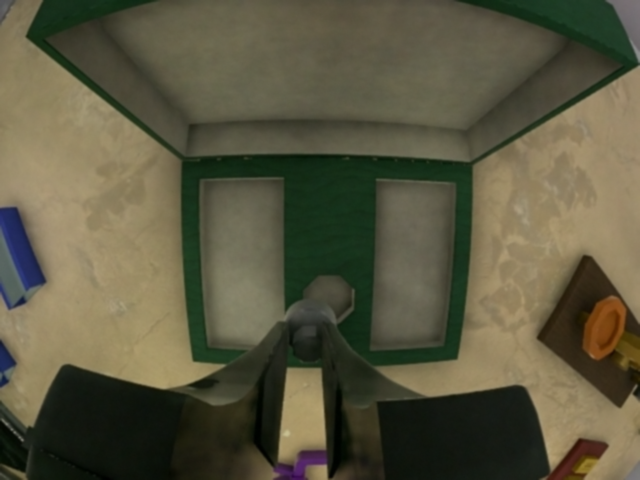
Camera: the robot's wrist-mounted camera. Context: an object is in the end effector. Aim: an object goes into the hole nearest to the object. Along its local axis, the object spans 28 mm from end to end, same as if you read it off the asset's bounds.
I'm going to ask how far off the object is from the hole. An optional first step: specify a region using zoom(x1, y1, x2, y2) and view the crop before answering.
zoom(220, 230, 380, 390)
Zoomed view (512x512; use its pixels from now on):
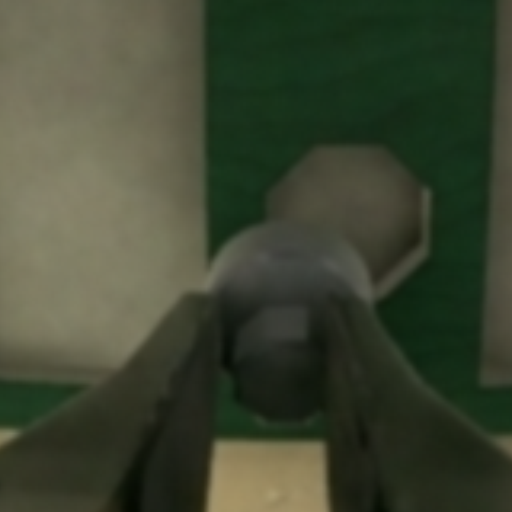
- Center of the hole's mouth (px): (348, 226)
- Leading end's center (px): (288, 291)
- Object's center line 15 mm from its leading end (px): (286, 339)
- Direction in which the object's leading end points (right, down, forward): [-0.01, -0.23, 0.97]
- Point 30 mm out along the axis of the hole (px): (359, 284)
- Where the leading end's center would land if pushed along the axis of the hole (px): (289, 249)
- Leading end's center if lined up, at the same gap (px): (355, 265)
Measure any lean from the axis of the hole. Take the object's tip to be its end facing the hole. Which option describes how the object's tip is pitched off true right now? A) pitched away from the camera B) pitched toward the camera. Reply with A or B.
B
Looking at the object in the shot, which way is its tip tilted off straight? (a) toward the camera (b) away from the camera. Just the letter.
a
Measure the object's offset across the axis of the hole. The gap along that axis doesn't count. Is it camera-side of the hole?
No.
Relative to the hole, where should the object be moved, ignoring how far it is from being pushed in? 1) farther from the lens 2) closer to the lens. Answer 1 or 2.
2
